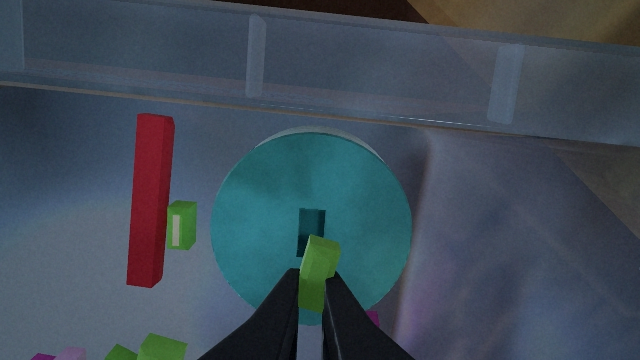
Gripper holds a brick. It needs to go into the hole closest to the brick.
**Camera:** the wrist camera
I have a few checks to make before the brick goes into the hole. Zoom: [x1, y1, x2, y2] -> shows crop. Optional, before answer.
[230, 130, 400, 300]
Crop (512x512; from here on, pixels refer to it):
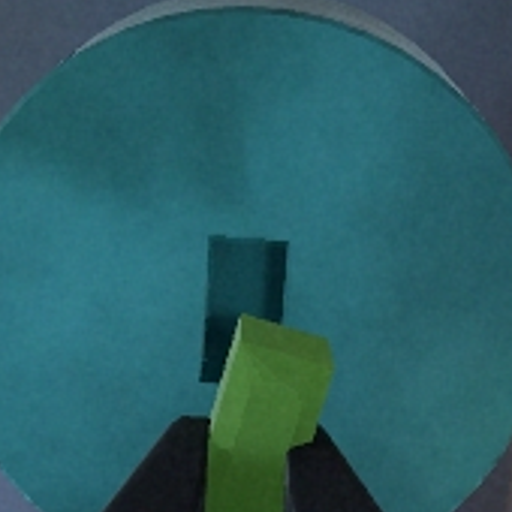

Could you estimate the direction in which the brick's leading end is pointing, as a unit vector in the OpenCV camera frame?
[-0.01, -0.10, 0.99]

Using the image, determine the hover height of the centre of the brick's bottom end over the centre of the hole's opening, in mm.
27.5 mm

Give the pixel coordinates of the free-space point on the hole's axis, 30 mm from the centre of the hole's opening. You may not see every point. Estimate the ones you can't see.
(232, 423)

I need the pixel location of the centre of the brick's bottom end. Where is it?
(258, 412)

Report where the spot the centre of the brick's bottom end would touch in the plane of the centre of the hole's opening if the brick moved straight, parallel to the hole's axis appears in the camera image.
(264, 312)

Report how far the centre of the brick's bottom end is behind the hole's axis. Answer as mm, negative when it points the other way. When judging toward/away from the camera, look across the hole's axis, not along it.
-0.2

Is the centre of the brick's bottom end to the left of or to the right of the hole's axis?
right

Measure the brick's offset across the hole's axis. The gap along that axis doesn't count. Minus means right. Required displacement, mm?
2.2 mm

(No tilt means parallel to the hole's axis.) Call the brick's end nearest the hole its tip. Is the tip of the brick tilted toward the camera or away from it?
away

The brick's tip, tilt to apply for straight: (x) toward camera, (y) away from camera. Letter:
x

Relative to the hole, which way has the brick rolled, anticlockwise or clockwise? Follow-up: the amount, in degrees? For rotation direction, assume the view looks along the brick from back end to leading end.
clockwise, 12.3°

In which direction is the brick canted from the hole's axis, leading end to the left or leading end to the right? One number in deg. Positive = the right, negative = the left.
-0.8

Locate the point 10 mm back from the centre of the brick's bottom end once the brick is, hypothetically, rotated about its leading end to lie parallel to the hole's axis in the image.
(256, 461)

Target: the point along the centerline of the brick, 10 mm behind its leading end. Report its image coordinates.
(258, 449)

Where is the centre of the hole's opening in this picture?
(243, 312)
